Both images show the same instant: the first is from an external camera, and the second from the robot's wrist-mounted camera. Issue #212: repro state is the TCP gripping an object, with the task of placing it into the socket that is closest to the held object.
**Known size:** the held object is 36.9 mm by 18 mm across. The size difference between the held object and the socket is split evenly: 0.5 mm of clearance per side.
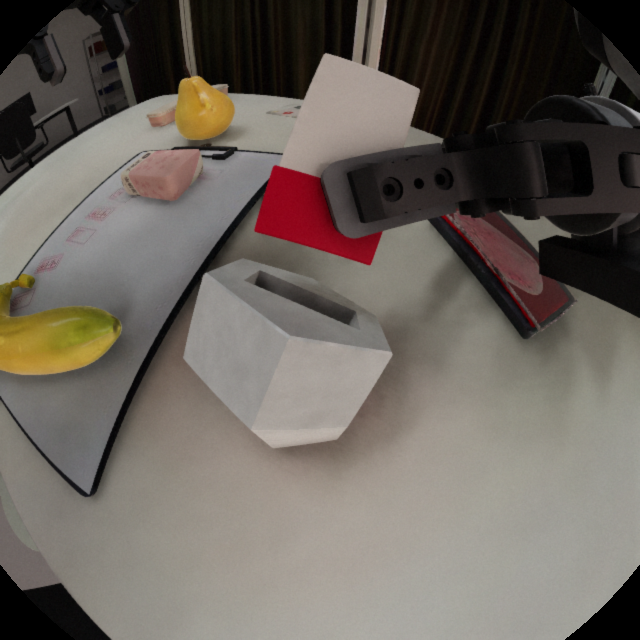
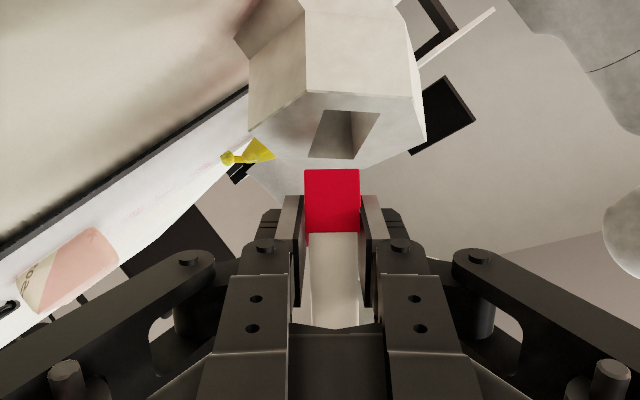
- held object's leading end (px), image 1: [312, 244]
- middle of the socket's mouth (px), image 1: [305, 297]
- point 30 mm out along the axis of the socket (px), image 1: [343, 211]
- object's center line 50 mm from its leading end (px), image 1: [358, 107]
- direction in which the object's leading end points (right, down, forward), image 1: [-0.30, 0.89, 0.34]
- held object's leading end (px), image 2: [329, 183]
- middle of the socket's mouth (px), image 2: [340, 137]
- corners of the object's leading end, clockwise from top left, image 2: [303, 168], [359, 168], [349, 194], [304, 195]
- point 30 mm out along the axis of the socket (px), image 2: [344, 216]
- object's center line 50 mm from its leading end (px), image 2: [332, 326]
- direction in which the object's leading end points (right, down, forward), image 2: [-0.02, -0.97, 0.22]
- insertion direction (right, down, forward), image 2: [-0.03, -0.95, 0.32]
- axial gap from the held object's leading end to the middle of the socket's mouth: 16 mm
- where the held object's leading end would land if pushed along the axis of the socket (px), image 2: [327, 142]
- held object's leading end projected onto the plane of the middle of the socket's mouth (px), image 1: [293, 288]
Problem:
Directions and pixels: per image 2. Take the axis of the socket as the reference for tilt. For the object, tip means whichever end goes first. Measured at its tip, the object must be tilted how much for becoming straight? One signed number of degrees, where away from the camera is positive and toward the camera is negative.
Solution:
+6°
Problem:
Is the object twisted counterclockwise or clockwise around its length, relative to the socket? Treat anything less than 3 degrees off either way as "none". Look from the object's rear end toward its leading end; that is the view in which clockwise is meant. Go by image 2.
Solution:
counterclockwise
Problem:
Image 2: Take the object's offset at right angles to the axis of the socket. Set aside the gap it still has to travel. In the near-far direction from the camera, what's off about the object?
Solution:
It's too far from the camera.
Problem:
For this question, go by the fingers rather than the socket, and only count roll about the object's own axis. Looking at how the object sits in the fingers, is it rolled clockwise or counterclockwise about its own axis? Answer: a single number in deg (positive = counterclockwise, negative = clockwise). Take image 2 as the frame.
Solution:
-3
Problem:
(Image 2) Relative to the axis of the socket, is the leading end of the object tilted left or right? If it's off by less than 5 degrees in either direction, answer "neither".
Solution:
neither
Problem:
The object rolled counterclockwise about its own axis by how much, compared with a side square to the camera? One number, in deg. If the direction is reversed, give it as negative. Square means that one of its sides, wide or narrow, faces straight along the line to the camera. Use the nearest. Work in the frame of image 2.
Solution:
-3
